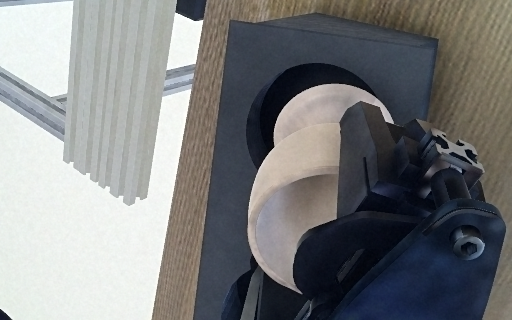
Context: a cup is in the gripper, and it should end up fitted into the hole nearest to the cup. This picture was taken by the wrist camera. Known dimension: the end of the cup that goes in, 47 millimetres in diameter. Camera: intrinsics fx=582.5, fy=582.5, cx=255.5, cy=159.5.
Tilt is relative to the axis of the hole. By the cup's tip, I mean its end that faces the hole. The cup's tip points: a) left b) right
a
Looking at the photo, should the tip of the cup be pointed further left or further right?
It should be pointed further right.
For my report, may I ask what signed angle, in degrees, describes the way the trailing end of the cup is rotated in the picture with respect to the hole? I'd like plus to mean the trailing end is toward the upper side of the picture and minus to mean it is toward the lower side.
-20°
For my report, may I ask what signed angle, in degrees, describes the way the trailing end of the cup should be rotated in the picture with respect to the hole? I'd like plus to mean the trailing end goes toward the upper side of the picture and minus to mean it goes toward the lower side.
+20°
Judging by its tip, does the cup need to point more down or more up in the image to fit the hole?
down
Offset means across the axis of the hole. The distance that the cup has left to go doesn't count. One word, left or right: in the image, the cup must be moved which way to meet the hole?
left
